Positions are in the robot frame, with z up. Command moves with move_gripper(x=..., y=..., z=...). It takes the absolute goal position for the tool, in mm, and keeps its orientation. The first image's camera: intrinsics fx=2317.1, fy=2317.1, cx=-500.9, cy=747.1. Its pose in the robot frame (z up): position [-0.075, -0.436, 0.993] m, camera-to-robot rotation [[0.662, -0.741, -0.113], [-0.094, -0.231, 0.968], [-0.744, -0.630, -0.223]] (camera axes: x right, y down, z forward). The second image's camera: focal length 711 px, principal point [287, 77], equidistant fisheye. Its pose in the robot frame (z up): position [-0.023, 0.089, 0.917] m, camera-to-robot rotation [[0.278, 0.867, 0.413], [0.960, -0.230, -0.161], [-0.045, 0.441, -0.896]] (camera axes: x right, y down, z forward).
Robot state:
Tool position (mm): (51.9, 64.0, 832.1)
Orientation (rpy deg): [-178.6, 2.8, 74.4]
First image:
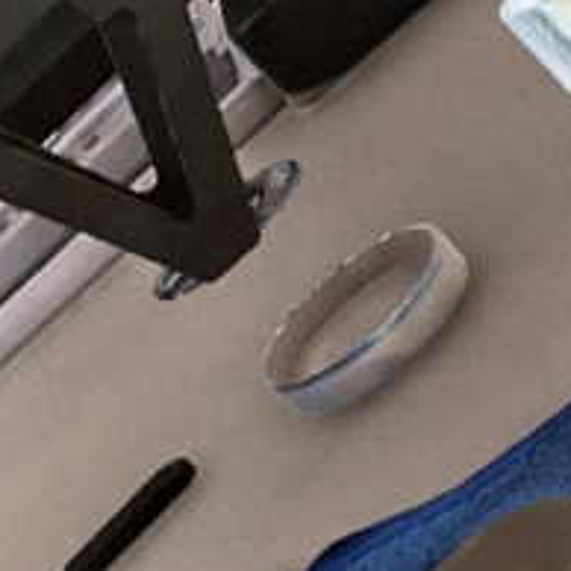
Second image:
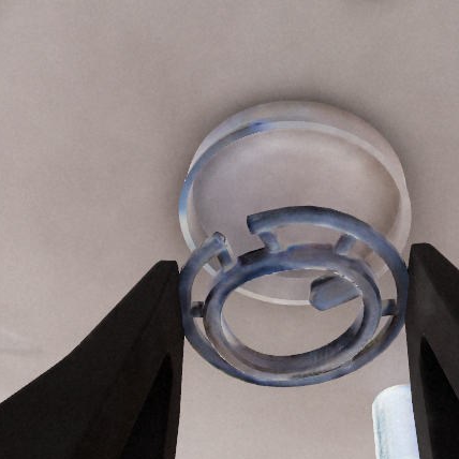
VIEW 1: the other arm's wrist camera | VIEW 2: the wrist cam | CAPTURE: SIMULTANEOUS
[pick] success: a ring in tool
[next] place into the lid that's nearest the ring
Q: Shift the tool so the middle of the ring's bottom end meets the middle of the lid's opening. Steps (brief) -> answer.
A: Now at (51.9, 64.0, 832.1)
Move by (6.6, -2.1, -30.1)
x: 51.9 + 6.6 = 58.5
y: 64.0 - 2.1 = 61.9
z: 832.1 - 30.1 = 802.0
So: move_gripper(x=58.5, y=61.9, z=802.0)
